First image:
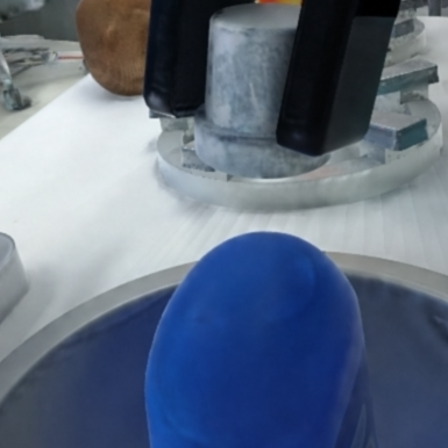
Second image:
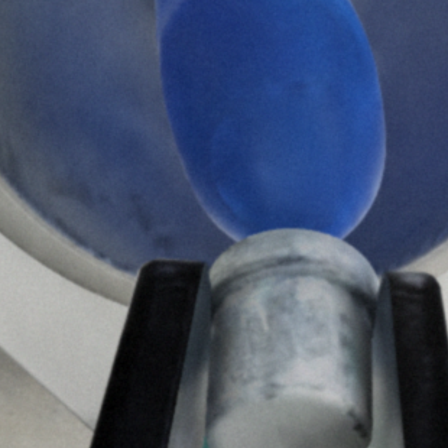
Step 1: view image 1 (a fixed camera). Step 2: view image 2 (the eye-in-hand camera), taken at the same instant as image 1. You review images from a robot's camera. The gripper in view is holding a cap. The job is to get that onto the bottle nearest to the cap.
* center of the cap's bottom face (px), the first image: (263, 147)
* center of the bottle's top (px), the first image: (252, 249)
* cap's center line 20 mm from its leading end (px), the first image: (266, 41)
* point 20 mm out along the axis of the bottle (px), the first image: (241, 157)
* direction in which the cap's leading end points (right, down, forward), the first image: [0.02, 0.86, 0.50]
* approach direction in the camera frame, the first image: [0.14, 0.88, 0.44]
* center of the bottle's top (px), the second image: (296, 200)
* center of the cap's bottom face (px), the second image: (293, 297)
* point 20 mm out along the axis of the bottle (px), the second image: (313, 274)
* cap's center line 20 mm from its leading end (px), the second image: (290, 410)
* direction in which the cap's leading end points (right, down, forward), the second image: [-0.05, -0.65, 0.76]
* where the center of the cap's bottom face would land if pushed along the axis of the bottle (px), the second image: (278, 217)
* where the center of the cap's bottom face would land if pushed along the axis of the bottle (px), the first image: (274, 244)
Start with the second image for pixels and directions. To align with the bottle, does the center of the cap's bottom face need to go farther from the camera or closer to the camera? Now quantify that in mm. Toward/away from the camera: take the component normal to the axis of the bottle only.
closer, 2.8 mm
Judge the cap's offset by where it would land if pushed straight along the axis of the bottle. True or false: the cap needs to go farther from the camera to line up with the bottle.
False
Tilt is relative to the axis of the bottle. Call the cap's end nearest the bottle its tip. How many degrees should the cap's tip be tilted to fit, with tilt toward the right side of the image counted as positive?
-8°
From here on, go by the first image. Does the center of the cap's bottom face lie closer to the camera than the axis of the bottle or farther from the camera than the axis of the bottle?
farther
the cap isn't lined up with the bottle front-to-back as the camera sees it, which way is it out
back, away from the camera
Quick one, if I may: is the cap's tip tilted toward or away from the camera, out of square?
Away
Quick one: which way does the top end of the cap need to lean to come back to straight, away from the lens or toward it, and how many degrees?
Away from the lens, 3°
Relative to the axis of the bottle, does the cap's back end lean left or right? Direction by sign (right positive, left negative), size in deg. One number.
+7
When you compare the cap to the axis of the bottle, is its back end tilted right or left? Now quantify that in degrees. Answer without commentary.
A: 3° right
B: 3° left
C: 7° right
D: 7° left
C
